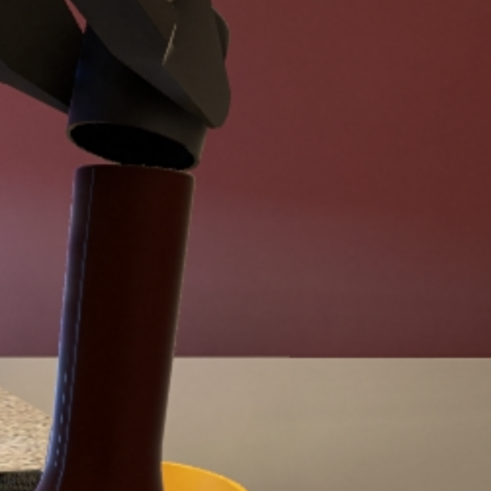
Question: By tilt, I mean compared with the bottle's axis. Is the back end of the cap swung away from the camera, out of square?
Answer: Yes

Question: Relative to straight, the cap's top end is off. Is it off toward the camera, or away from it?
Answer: away

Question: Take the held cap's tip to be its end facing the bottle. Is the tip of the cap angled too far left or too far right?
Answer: Too far left

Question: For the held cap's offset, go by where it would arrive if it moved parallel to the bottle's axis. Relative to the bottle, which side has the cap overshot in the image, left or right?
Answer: Left

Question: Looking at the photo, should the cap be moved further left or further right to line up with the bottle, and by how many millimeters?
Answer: Further right, 1 mm

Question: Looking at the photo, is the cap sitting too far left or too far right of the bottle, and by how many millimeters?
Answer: Too far left, 1 mm
